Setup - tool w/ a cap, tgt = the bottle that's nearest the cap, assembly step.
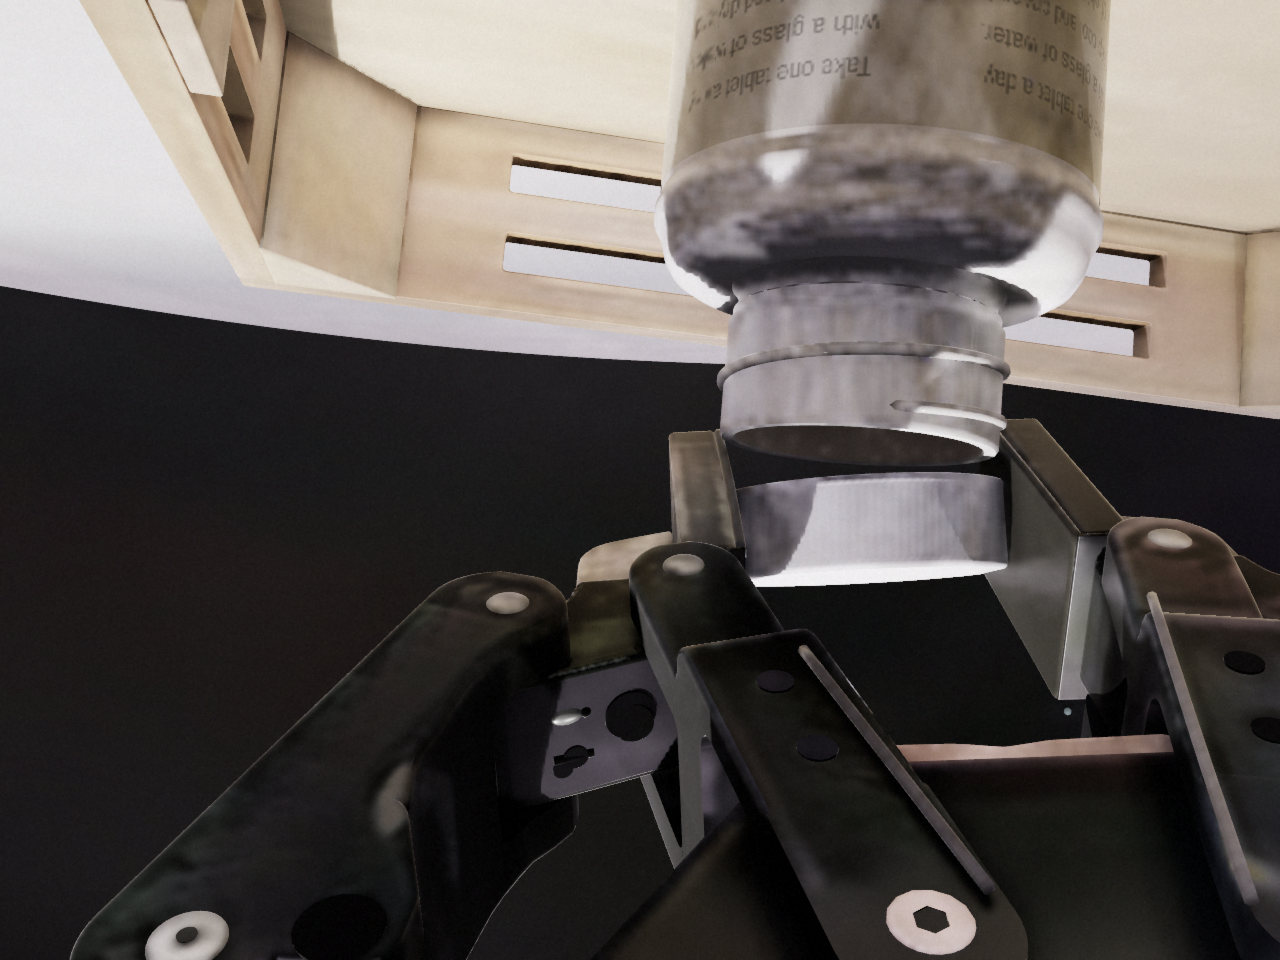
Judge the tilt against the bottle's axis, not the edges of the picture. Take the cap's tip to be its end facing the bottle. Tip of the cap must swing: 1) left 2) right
2

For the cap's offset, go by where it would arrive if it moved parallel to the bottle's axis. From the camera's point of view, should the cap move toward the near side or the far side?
Toward the near side.

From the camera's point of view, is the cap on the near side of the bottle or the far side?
The far side.

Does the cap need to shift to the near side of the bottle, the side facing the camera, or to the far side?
near
